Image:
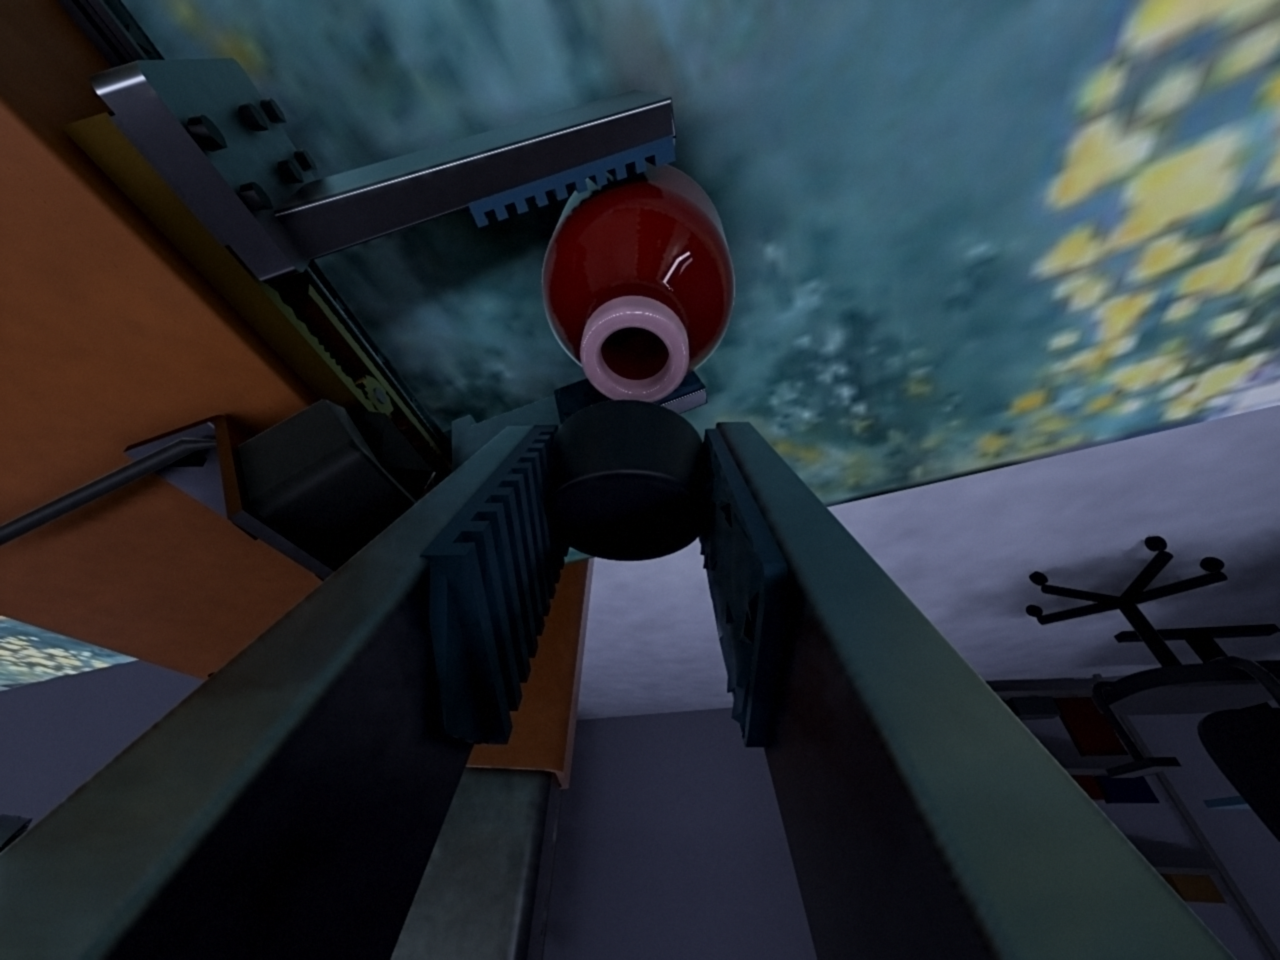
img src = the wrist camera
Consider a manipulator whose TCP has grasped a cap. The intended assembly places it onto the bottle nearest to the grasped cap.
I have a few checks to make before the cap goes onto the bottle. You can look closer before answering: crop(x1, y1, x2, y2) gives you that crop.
crop(450, 230, 800, 580)
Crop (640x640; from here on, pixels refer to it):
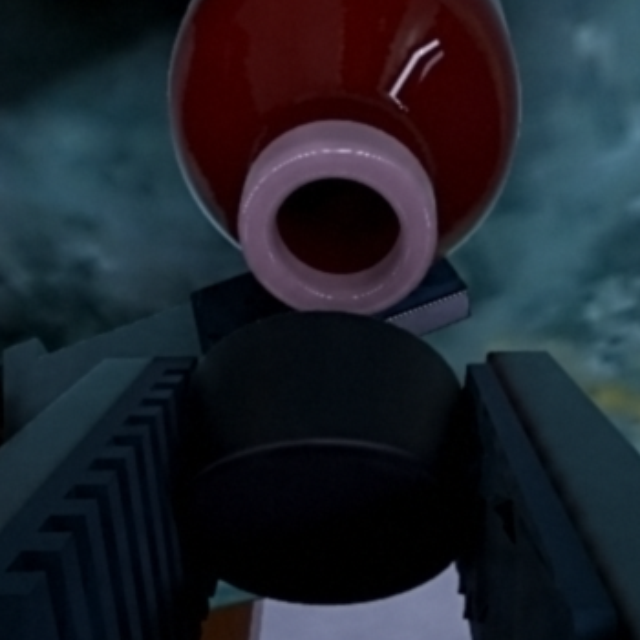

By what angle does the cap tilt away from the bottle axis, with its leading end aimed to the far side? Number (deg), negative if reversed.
-2

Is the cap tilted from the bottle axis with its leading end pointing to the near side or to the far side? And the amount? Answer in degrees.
Near side, 2 degrees

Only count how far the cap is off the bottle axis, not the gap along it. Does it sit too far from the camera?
Yes.
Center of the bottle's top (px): (336, 243)
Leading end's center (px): (326, 414)
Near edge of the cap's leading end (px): (333, 307)
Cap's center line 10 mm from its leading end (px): (322, 500)
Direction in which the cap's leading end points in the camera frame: [0.01, -0.78, 0.63]
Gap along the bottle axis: 21.9 mm
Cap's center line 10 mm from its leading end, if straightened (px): (320, 497)
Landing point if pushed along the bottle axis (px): (335, 274)
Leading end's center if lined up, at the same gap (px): (327, 382)
